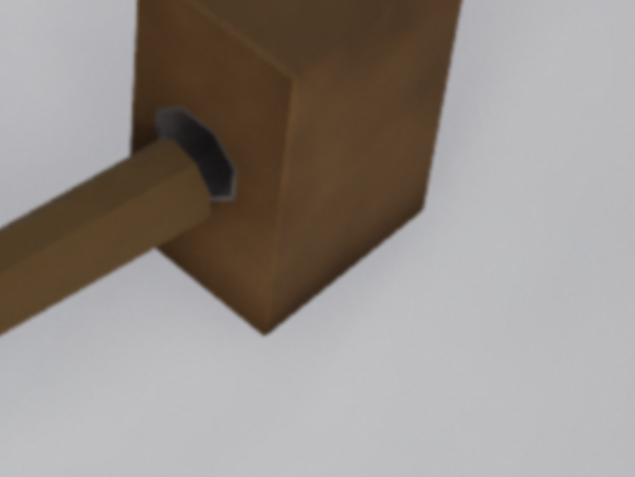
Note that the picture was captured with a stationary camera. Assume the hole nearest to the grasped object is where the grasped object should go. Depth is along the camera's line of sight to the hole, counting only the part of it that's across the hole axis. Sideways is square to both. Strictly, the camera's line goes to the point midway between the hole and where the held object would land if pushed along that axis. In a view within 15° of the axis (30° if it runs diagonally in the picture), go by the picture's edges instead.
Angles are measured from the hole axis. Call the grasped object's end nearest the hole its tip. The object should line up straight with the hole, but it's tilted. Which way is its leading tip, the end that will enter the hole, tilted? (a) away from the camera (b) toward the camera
b
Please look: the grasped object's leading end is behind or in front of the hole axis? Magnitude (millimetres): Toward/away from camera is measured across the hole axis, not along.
Behind, 1.2 mm
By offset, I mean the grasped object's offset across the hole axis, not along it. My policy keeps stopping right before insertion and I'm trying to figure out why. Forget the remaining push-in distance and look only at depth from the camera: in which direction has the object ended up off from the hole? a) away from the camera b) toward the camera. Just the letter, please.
a
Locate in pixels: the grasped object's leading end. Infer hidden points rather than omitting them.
x=184, y=178
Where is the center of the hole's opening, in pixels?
x=195, y=154
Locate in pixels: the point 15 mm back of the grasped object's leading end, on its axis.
x=59, y=248
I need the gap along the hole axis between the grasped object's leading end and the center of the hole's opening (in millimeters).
2.0 mm
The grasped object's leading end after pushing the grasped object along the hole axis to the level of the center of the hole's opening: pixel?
x=198, y=167
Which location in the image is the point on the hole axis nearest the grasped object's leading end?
x=181, y=165
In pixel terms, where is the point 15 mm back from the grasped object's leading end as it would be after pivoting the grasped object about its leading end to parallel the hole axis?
x=74, y=261
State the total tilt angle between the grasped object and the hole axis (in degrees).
9°
